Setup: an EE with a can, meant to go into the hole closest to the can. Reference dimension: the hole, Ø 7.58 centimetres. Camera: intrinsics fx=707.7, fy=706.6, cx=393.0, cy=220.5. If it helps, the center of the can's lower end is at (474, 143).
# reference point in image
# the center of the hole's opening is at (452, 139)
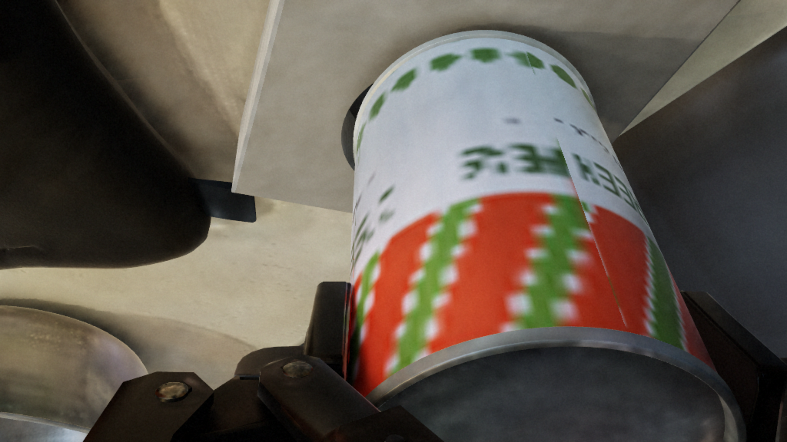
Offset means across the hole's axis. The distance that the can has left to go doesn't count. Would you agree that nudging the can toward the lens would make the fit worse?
Yes
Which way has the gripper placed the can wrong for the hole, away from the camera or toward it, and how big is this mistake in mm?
Toward the camera, 15 mm.
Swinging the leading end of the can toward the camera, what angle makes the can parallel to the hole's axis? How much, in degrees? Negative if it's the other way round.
+17
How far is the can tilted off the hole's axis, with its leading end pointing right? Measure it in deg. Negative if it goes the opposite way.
-2
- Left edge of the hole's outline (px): (343, 151)
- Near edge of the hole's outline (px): (443, 56)
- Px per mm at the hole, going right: 3.0
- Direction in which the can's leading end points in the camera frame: [-0.01, -0.63, 0.78]
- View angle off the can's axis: 33°
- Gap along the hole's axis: 0.016 m
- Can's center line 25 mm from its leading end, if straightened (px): (481, 209)
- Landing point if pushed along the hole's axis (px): (470, 107)
